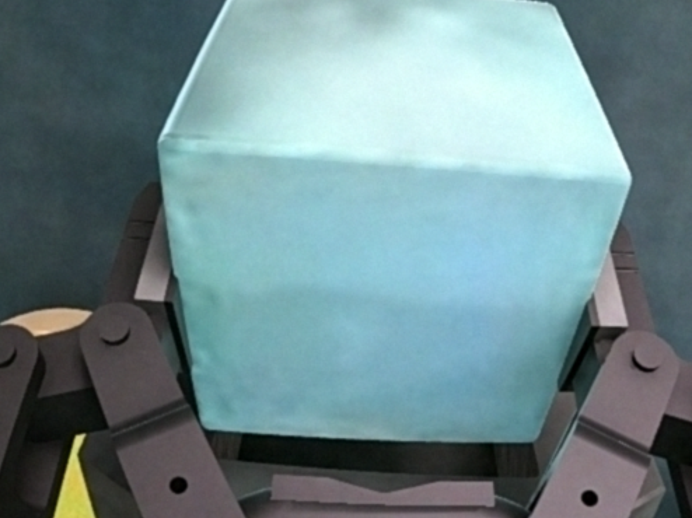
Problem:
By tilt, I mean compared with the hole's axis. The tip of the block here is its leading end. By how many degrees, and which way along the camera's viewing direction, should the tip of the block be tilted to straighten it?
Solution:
11° toward the camera
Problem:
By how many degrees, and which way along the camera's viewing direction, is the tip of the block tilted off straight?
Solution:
11° away from the camera
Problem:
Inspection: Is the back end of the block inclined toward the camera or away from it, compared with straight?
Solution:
The back end is inclined 11° toward the camera.
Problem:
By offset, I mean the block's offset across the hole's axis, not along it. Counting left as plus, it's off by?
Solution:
2.5 mm
